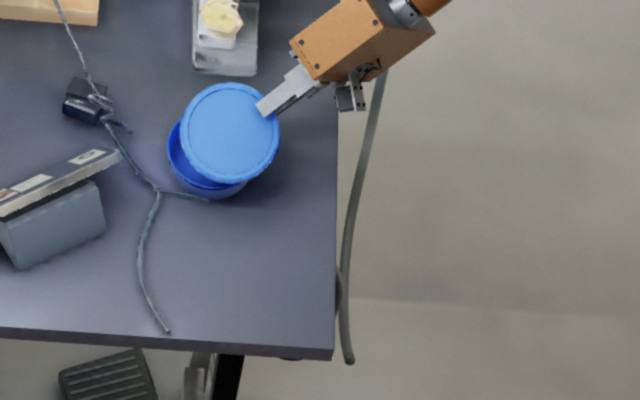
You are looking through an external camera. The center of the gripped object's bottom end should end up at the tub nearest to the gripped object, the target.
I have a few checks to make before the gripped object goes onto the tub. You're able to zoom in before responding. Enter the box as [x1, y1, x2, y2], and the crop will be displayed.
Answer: [110, 50, 350, 290]
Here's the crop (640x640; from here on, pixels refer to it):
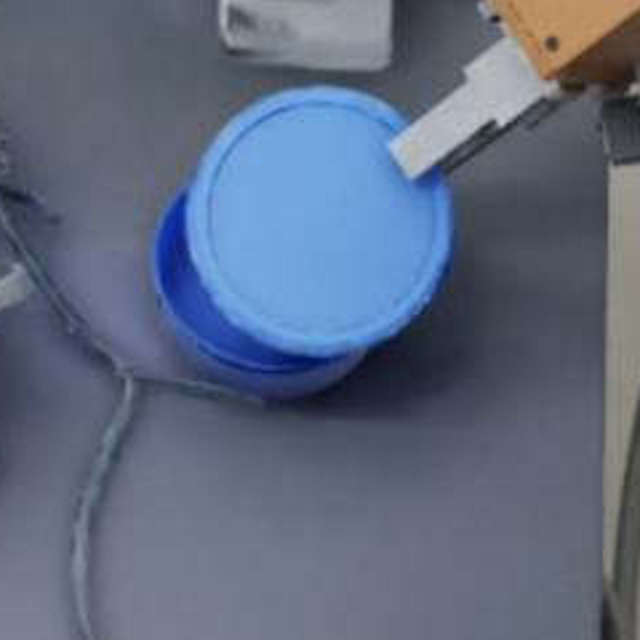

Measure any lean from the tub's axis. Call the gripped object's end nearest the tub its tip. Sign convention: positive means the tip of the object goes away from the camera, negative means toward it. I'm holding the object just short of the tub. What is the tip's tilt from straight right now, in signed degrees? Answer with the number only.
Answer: 11

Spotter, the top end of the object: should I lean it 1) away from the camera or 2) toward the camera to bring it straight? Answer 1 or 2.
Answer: 1

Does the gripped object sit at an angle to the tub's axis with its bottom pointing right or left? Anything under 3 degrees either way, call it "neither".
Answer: neither

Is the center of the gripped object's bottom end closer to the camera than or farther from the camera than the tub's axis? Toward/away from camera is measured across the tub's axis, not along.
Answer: Farther
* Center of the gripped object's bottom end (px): (319, 224)
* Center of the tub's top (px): (275, 259)
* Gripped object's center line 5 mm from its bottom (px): (320, 219)
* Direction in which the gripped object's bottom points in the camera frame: [-0.12, 0.32, 0.94]
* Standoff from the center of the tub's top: 23.0 mm
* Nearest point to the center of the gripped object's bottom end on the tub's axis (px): (280, 226)
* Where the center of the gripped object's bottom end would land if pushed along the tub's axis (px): (314, 257)
